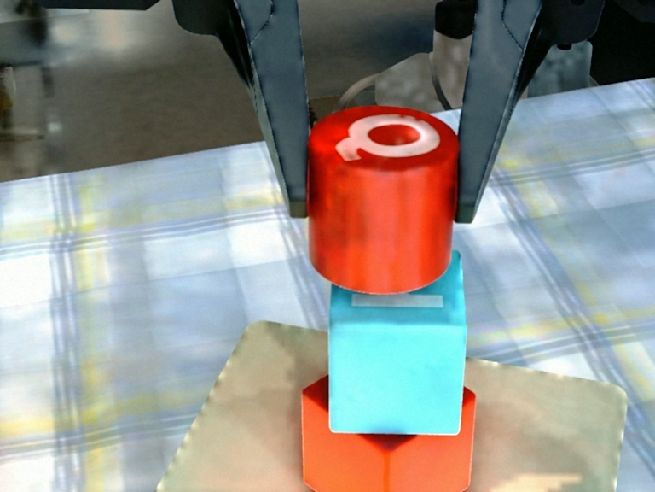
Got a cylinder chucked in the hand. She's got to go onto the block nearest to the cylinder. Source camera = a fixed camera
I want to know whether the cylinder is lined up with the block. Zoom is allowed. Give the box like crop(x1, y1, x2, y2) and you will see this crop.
crop(220, 20, 580, 380)
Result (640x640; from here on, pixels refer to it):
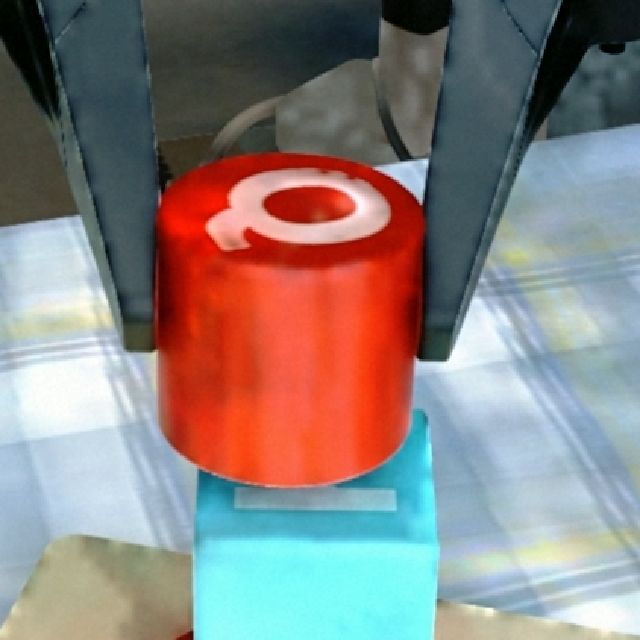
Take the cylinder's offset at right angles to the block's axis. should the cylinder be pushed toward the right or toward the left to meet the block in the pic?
toward the right
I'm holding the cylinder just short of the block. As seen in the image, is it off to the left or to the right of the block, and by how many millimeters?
To the left, 4 mm
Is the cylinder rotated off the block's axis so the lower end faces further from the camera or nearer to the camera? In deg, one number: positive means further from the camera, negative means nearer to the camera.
-3
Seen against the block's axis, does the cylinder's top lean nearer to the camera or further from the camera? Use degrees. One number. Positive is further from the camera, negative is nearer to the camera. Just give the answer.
3
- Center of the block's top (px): [314, 472]
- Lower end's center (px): [283, 419]
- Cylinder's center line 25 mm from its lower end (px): [289, 234]
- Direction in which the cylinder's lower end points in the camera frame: [-0.01, 0.85, 0.52]
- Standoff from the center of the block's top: 8 mm
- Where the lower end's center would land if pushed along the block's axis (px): [282, 473]
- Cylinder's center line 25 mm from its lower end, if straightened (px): [286, 240]
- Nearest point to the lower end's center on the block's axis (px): [316, 419]
